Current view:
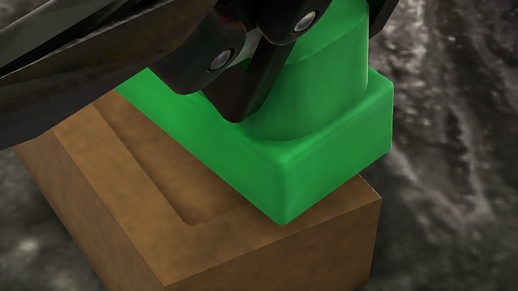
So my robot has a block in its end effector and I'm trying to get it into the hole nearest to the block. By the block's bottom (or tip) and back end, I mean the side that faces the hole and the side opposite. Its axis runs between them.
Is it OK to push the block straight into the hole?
No. Swing the block's back end 6° right and 4° away from the camera, pivoting on its bottom. Turn it 10° clockwise, as seen from its back end. Move the block 12.3 mm left and 14.8 mm away from the camera. Then guide it straight in.
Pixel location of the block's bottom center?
[236, 107]
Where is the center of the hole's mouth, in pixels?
[180, 115]
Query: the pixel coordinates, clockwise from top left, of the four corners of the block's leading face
[91, 71], [198, 7], [394, 147], [281, 228]
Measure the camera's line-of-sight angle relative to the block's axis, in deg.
46°
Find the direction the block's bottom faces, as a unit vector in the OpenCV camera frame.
[0.08, 0.73, 0.68]
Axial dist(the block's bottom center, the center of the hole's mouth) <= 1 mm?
No
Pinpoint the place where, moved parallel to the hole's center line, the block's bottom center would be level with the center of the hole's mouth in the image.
[233, 160]
